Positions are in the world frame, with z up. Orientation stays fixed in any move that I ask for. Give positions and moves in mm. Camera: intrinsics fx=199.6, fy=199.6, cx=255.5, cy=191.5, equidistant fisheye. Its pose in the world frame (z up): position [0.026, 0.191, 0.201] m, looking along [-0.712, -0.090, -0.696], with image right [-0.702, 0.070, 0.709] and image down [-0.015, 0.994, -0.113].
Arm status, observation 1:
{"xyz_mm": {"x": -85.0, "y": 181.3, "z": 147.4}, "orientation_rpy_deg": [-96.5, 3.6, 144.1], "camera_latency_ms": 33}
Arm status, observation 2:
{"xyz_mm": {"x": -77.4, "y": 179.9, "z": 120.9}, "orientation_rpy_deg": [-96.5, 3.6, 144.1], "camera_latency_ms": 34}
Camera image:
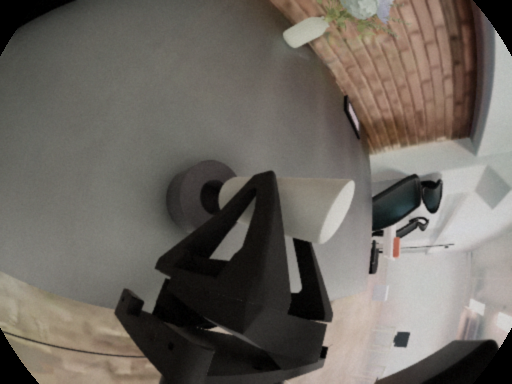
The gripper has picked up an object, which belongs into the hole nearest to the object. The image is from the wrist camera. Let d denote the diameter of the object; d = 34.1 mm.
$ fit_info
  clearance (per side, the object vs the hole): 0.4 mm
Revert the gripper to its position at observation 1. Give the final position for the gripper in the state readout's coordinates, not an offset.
{"x": -85.0, "y": 181.3, "z": 147.4}
